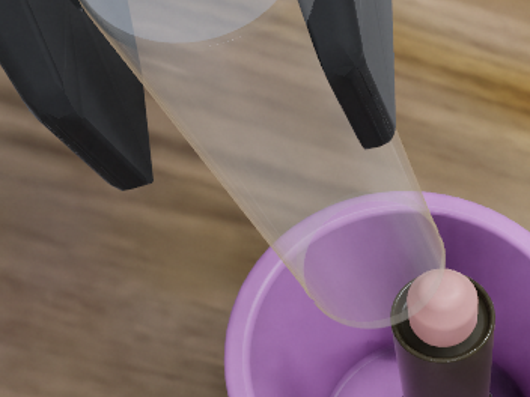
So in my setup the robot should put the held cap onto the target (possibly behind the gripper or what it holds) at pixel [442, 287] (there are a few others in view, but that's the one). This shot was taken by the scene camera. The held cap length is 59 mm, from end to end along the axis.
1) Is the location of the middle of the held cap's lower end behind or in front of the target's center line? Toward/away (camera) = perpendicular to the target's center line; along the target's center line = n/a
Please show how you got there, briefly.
Lower end at (374, 264), target at (442, 287)
Gap along the axis ≈ 1.7 mm
Pushed straight on, it lands at (375, 269)
Its miss has a component of 22.1 px away from the viewer
Scale that way ≈ 6.49 px/mm
Offset = 22.1 / 6.49 = 3.4 mm
Final answer: Behind
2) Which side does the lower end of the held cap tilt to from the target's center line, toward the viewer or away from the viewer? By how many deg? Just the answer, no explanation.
1 deg away
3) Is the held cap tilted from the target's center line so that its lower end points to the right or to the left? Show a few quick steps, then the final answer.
Lower end at (374, 264)
50 mm back along its center line: (226, 24)
If it were straight, that would be at (319, 5)
The difference has a component of 96.4 px to the left
At about 11.59 px/mm, that's 96.4 / 11.59 = 8.3 mm
Its top leans asin(8.3 / 50) = 10° that way, so its lower end points to the right
Final answer: Right
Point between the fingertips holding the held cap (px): (235, 134)
